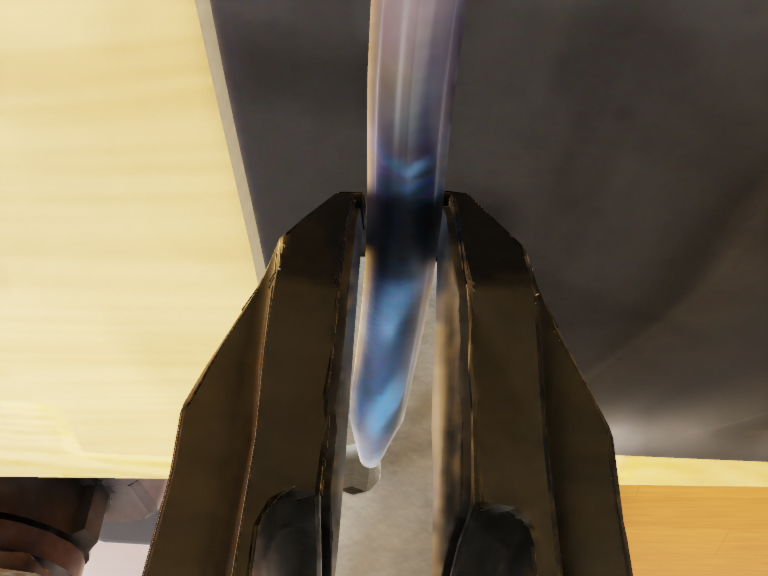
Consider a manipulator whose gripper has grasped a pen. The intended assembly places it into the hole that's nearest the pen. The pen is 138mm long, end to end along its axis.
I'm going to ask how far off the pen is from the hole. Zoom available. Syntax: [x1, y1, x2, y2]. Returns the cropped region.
[260, 330, 440, 510]
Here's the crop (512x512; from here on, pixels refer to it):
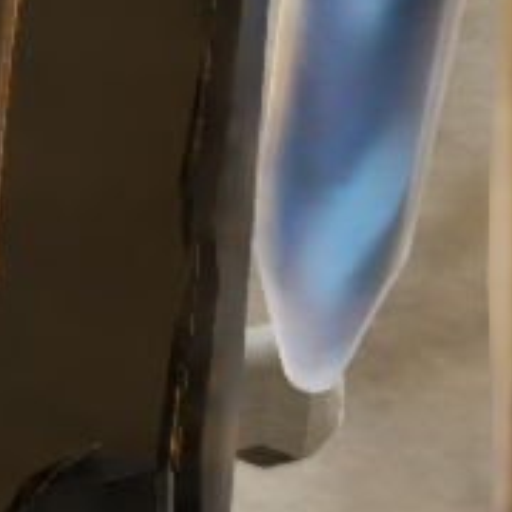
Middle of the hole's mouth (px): [267, 394]
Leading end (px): [313, 366]
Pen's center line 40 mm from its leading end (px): [344, 51]
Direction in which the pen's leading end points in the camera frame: [-0.06, 0.59, 0.80]
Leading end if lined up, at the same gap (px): [270, 367]
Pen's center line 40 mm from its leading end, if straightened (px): [350, 52]
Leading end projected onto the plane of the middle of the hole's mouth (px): [310, 393]
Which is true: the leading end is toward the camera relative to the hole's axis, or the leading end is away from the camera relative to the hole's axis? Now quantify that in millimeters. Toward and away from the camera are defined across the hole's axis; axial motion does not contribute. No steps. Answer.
0 mm
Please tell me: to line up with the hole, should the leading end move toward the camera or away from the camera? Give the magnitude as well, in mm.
0 mm
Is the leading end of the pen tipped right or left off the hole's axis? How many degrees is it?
Right, 0.5°
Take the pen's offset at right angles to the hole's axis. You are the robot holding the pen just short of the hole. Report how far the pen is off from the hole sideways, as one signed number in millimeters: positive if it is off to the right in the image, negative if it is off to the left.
+3 mm
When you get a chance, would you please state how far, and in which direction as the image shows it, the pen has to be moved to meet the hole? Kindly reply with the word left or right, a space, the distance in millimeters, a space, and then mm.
left 3 mm
